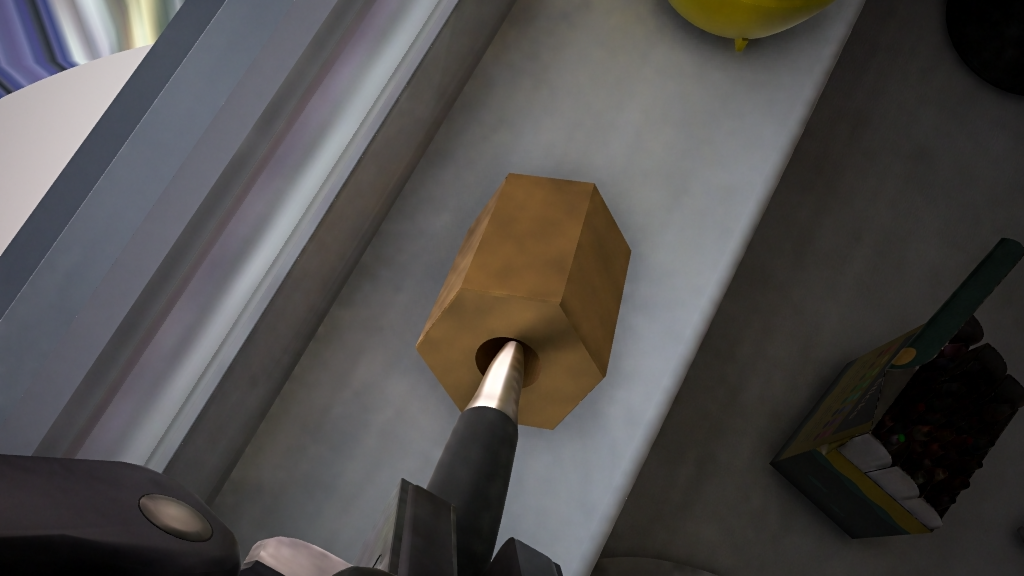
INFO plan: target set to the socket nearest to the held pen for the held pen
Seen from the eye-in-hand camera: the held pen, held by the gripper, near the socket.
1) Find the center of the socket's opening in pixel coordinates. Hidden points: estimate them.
(508, 363)
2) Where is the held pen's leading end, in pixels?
(513, 348)
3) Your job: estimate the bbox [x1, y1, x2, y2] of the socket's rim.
[475, 337, 541, 388]
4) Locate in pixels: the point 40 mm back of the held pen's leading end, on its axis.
(463, 503)
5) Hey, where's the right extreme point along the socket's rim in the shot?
(540, 374)
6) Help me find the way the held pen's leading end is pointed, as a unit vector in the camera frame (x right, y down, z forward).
[0.18, -0.50, 0.85]
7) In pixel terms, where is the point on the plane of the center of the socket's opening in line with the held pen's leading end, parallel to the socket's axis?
(515, 344)
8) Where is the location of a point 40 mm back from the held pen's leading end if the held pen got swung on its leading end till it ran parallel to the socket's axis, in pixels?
(456, 524)
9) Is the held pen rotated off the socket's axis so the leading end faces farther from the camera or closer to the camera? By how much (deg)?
farther, 7°
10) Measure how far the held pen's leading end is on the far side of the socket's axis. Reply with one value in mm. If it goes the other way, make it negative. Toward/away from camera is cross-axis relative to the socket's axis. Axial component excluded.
-5
